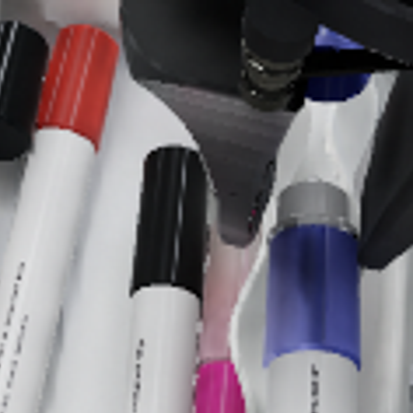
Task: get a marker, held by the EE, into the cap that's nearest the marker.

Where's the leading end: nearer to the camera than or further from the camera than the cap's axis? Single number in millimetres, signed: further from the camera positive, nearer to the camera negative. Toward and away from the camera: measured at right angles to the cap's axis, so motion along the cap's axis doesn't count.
3.1
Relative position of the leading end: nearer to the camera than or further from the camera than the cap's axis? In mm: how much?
Further, 3.1 mm
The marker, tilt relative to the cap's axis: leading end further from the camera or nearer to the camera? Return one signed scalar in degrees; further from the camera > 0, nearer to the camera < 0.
-7
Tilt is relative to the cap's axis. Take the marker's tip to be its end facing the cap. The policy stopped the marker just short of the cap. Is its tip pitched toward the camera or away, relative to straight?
Its tip is pitched toward the camera.
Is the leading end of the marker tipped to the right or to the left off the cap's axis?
Left
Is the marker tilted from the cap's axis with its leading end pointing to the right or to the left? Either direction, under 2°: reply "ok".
Left
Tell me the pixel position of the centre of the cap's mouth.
(325, 75)
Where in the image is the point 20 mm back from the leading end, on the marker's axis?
(312, 273)
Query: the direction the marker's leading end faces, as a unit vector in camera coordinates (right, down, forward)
[0.02, -0.95, 0.30]
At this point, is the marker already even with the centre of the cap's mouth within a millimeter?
No
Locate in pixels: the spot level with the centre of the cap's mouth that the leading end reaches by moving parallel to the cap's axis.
(324, 86)
